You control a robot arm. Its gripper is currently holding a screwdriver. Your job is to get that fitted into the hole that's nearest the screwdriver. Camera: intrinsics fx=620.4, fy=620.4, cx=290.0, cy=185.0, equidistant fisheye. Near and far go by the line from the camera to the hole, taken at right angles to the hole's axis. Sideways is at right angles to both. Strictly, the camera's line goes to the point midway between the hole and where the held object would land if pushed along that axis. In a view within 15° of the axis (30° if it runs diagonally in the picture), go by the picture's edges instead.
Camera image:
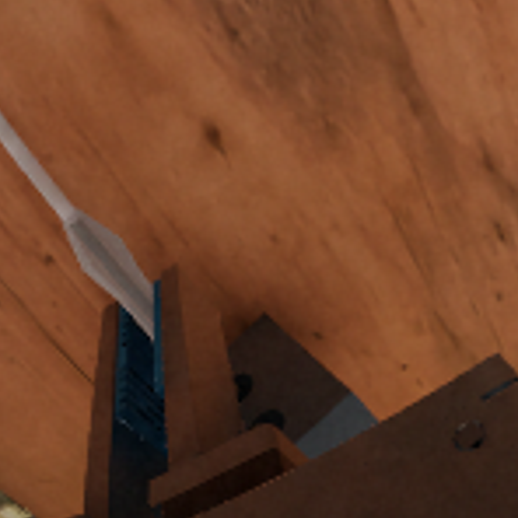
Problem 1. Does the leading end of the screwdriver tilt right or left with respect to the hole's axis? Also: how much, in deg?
2° left

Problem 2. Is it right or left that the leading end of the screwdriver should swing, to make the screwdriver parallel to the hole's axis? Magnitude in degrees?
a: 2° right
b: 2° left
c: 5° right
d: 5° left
a

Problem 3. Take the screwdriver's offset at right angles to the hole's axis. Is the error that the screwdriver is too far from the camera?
No

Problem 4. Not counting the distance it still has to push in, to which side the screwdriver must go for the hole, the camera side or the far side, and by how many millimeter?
To the far side, 3.0 mm.

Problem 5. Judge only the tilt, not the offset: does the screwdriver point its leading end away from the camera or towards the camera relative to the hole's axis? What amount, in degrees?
1° towards

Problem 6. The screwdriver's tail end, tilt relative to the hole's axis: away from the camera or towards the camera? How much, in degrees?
1° away

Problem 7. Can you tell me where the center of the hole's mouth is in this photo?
(236, 389)

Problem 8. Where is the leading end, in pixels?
(228, 395)

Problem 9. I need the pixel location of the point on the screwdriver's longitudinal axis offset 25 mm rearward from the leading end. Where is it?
(181, 345)

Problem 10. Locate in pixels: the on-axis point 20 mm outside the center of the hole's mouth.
(199, 352)

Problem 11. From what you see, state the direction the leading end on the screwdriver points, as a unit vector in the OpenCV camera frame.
[0.51, 0.77, 0.39]

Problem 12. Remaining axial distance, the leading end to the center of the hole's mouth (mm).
2.7 mm

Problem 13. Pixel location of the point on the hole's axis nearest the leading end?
(232, 384)

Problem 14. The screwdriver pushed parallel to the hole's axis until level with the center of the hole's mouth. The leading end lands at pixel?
(233, 400)
